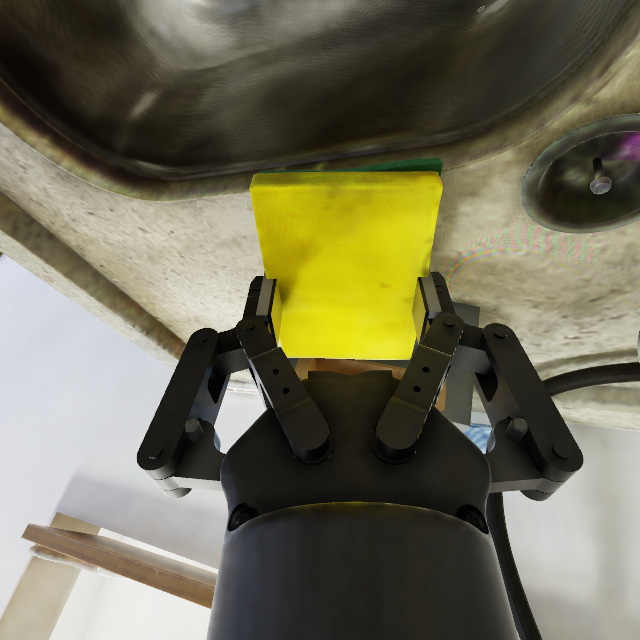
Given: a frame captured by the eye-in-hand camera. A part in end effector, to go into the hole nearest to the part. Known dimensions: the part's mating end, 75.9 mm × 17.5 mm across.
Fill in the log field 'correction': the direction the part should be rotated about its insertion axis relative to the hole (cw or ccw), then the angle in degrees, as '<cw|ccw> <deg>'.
cw 13
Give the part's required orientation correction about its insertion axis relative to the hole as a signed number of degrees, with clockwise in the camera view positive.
13°
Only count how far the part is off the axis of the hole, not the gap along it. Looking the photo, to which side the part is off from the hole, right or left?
Left
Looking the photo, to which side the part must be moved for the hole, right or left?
Right
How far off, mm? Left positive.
15 mm
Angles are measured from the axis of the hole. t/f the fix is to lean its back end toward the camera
true
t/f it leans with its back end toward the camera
false
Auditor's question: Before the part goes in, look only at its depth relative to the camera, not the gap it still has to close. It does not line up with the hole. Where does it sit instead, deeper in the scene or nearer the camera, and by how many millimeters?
Deeper in the scene, 10 mm
